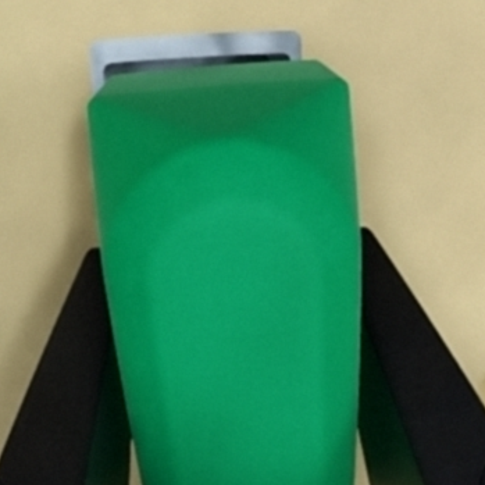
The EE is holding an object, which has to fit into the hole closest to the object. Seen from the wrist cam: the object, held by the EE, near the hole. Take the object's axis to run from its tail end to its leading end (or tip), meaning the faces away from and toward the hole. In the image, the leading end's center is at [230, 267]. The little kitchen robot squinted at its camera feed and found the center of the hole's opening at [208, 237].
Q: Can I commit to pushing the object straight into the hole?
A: No. Swing the object's tail end 9.4 degrees right and 7.0 degrees up in the image, pivoting on its leading end. Turn it 2.1 degrees clockwise, as seen from its tail end. Then push it straight in.
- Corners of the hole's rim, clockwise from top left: [102, 63], [290, 52], [298, 385], [135, 407]
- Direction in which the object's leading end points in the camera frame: [-0.05, -0.42, 0.91]
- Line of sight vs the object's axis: 24.4 degrees
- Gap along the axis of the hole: 18 mm
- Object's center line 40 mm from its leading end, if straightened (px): [306, 376]
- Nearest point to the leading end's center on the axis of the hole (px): [227, 265]
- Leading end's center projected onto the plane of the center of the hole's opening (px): [210, 239]
